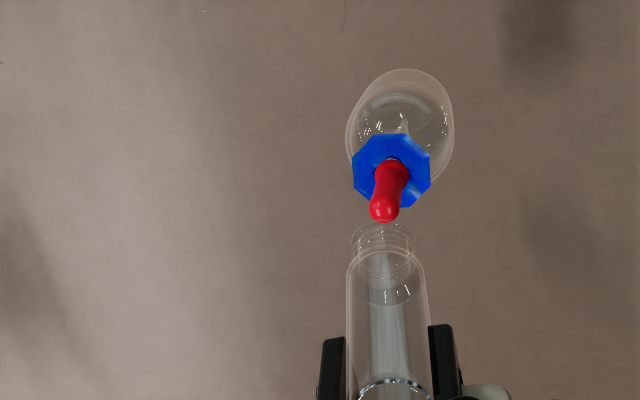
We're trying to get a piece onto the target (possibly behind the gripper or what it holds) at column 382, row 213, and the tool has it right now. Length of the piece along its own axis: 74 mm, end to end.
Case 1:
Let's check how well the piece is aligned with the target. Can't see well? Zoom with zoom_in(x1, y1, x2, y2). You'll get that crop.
zoom_in(280, 180, 450, 350)
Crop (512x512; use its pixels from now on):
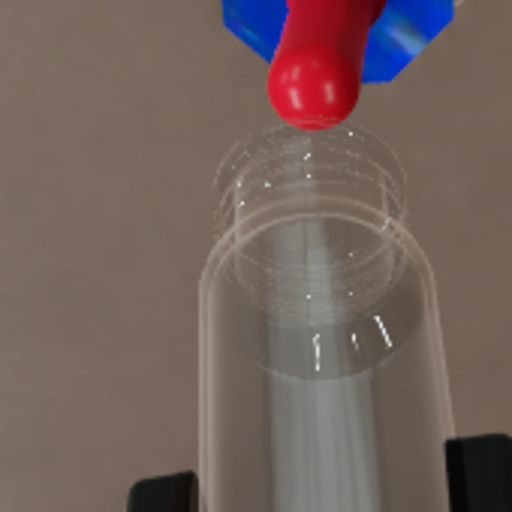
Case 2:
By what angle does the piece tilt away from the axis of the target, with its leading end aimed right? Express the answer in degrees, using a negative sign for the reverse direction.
-10
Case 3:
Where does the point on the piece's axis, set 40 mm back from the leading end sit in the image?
(325, 433)
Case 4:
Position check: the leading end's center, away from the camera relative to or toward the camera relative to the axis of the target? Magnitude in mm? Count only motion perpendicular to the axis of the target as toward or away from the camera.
toward, 2 mm
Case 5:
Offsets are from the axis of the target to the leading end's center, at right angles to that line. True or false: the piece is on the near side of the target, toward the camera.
True
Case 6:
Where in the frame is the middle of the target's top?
(310, 100)
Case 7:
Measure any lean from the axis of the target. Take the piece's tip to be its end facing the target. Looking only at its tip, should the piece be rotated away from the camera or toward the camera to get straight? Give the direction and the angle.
Away from the camera, 12°
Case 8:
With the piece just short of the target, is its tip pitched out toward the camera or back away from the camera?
Out toward the camera
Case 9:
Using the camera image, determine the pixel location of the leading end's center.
(309, 188)
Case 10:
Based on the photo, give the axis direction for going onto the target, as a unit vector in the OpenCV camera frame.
[0.18, -0.39, 0.90]
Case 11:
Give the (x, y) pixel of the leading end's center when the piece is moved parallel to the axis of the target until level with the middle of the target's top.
(331, 88)
